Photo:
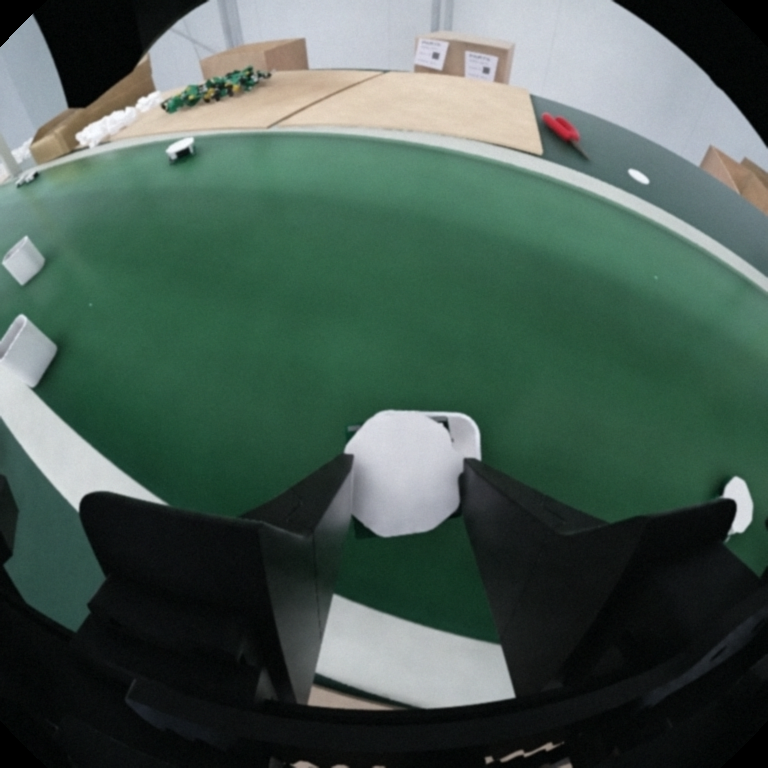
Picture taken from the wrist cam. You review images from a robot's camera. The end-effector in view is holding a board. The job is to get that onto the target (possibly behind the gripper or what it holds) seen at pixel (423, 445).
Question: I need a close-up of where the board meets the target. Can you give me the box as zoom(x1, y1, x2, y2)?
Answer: zoom(270, 350, 530, 610)
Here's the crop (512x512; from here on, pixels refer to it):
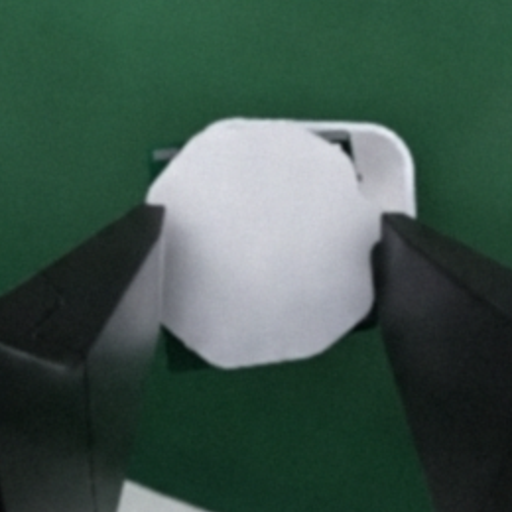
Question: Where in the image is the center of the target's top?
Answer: (301,189)
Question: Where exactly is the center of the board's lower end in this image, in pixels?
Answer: (262,246)
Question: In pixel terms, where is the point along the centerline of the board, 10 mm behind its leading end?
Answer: (270,240)
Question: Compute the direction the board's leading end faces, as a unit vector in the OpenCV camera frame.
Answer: [-0.08, 0.36, 0.93]
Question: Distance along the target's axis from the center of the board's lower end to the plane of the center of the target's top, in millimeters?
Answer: 7.4 mm
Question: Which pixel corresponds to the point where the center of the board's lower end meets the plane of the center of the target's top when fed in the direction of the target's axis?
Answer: (260,255)
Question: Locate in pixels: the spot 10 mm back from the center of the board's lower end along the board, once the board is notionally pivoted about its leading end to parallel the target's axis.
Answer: (265,232)
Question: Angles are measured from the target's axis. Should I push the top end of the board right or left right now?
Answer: Left
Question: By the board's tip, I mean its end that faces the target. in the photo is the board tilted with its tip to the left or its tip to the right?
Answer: left
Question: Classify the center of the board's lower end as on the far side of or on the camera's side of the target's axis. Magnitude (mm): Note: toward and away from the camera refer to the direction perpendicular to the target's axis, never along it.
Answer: 14.2 mm to the camera's side
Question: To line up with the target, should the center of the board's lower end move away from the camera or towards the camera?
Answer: away
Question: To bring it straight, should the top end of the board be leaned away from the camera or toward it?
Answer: Lean it 5 degrees away from the camera.
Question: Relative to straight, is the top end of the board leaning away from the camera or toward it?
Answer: It leans 5 degrees toward the camera.
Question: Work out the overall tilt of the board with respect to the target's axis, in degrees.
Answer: 8
